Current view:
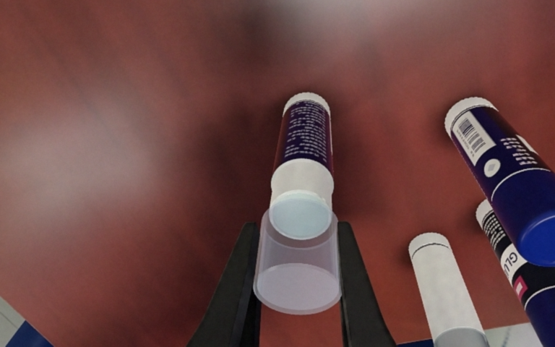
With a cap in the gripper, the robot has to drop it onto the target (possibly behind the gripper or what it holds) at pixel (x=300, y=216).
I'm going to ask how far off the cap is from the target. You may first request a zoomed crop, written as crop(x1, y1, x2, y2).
crop(220, 127, 440, 347)
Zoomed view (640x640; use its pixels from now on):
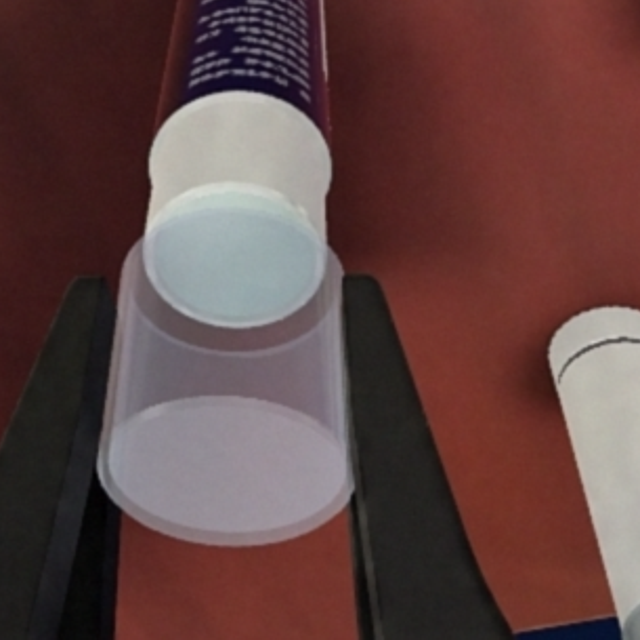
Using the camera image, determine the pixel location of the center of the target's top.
(233, 259)
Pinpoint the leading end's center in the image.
(232, 286)
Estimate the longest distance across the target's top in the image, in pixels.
184 px
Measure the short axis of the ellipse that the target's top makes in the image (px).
145 px
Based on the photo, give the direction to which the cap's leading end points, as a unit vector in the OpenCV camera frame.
[0.07, -0.66, 0.75]
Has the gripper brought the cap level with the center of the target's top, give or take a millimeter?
no
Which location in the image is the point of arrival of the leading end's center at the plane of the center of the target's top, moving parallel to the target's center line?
(236, 229)
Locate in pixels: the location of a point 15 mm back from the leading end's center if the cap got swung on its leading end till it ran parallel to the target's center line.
(226, 381)
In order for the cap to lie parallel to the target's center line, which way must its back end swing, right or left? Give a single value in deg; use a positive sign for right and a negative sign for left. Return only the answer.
-1.3
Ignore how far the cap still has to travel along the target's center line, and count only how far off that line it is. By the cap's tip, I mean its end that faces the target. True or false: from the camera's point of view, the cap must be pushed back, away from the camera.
True
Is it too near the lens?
Yes
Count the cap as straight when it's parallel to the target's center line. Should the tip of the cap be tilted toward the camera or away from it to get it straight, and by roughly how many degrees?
Away from the camera, 8.7°
